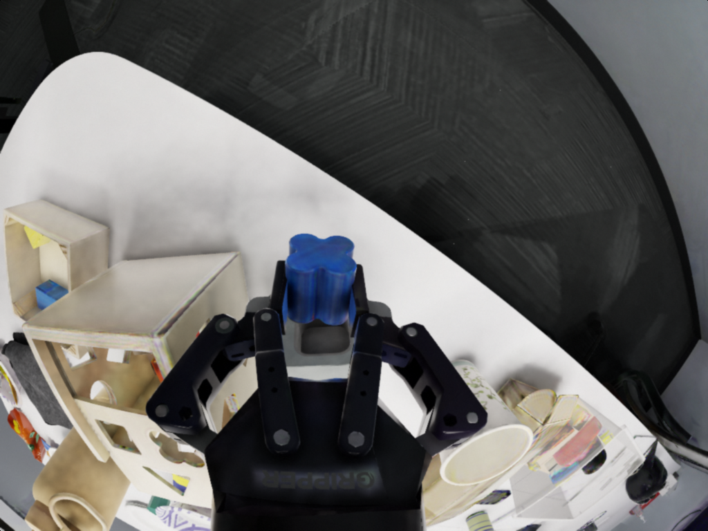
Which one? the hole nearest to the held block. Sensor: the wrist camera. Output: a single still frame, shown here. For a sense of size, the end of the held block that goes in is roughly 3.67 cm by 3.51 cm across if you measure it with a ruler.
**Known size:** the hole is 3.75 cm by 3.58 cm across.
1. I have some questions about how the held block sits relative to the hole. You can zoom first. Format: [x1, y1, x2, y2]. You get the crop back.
[220, 220, 380, 380]
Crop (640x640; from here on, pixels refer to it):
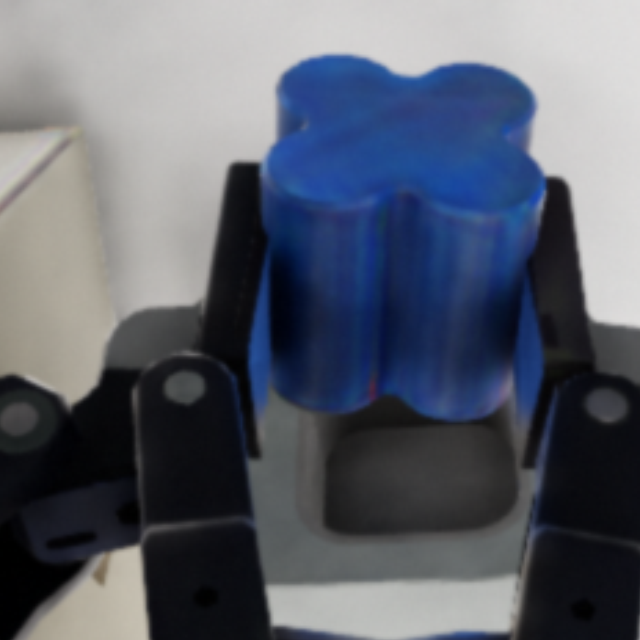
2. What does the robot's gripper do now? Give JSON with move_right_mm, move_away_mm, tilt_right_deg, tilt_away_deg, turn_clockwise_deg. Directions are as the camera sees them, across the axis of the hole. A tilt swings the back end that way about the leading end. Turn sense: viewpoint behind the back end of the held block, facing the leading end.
{"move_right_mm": 0.4, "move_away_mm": 2.1, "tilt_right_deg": -9, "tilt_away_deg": -5, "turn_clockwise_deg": -1}
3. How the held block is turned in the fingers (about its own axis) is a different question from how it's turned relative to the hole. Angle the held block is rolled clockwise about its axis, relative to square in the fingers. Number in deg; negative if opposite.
+0.7
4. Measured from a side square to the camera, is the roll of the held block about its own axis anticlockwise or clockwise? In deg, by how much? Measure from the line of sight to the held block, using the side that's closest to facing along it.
anticlockwise, 0.8°
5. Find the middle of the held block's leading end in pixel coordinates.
(390, 336)
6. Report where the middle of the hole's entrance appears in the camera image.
(410, 446)
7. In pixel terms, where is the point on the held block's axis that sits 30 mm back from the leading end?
(399, 183)
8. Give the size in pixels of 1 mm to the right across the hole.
5.6
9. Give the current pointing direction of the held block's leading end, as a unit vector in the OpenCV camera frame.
[-0.12, 0.78, 0.61]
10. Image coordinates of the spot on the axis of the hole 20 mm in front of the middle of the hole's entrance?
(400, 379)
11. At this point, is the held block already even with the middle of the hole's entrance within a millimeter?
no
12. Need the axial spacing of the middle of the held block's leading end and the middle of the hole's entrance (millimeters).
34.3 mm
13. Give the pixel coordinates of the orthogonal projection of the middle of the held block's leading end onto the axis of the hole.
(391, 325)
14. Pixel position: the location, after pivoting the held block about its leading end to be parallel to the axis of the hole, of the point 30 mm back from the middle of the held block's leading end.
(369, 199)
